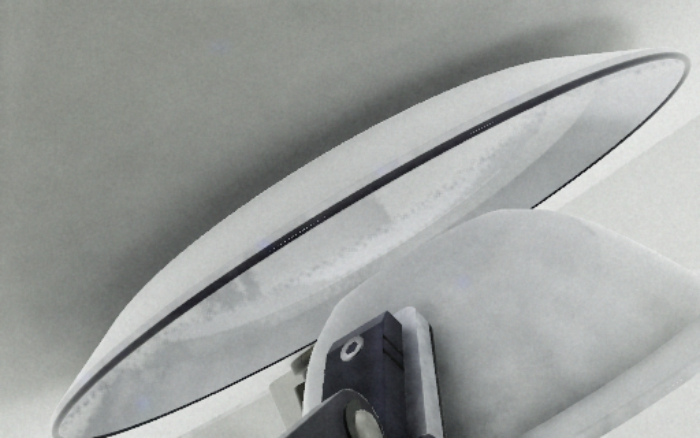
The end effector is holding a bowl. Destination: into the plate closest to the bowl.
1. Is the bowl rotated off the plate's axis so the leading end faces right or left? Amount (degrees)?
1° right

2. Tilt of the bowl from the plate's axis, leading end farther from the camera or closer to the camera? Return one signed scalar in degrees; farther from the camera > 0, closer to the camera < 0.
1

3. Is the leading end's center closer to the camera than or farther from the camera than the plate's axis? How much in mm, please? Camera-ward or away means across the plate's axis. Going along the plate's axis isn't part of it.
Unclear from this view: probably between 7.0 mm closer and 8.0 mm farther. A closer look or another angle would help.
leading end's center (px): (419, 262)
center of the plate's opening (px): (385, 273)
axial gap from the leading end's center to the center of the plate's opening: 2.7 mm
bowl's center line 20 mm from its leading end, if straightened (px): (454, 319)
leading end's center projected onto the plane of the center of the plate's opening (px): (414, 255)
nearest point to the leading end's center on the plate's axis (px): (389, 280)
